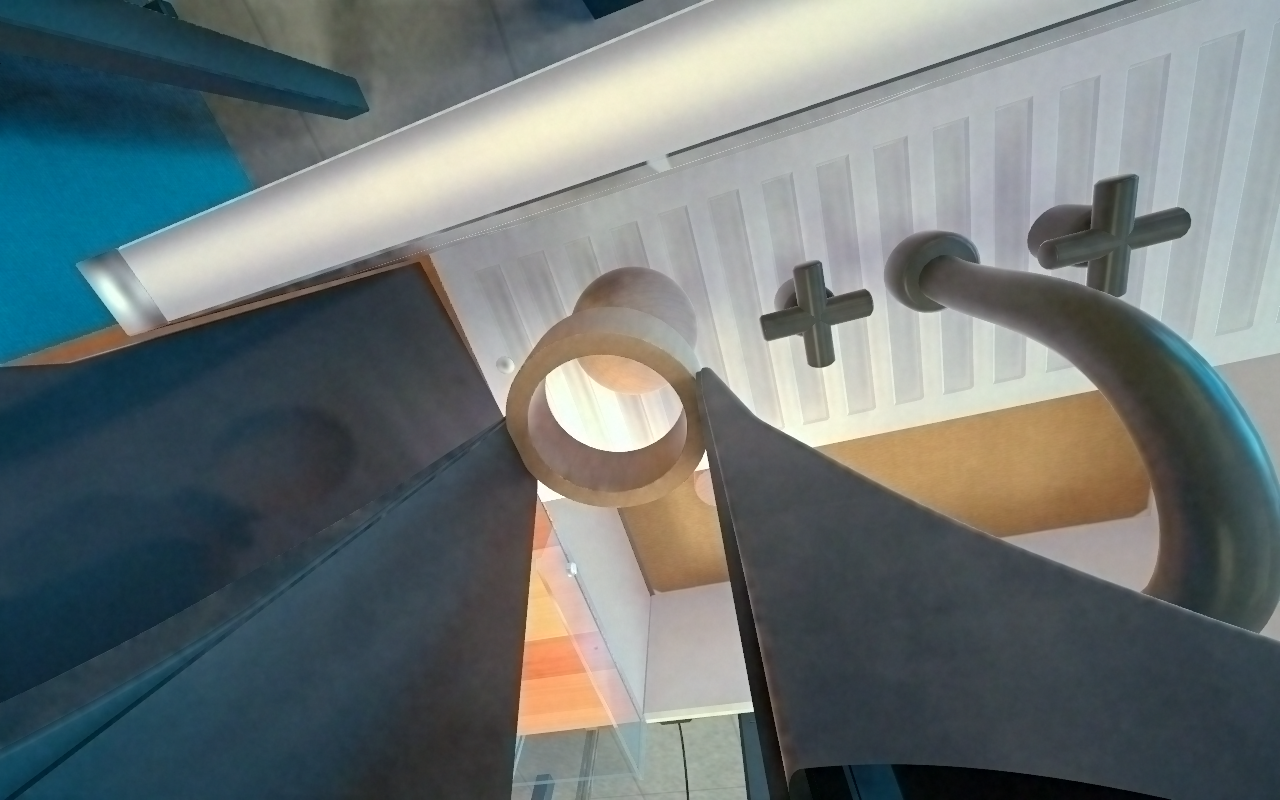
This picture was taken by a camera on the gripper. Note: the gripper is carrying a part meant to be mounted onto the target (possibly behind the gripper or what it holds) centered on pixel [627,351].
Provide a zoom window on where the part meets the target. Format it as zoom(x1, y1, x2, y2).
zoom(470, 240, 760, 530)
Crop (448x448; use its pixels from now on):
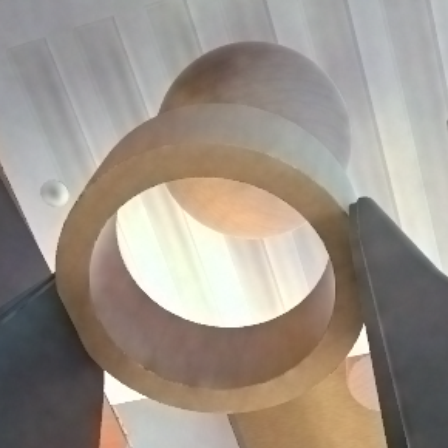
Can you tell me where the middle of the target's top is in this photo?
(243, 172)
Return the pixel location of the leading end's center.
(223, 237)
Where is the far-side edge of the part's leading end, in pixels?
(189, 344)
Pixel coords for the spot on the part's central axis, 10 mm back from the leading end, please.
(216, 271)
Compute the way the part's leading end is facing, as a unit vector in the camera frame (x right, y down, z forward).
[0.05, -0.47, 0.88]
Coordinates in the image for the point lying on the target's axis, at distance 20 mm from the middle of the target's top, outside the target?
(231, 212)
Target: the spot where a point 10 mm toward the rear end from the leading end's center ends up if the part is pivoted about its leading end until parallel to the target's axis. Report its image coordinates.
(214, 267)
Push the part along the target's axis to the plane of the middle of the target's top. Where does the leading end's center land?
(242, 175)
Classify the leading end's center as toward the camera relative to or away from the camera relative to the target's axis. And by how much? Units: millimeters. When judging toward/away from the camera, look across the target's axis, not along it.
0.6 mm away
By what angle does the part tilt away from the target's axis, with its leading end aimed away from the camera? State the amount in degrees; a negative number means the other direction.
-3
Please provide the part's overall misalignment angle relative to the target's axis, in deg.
4
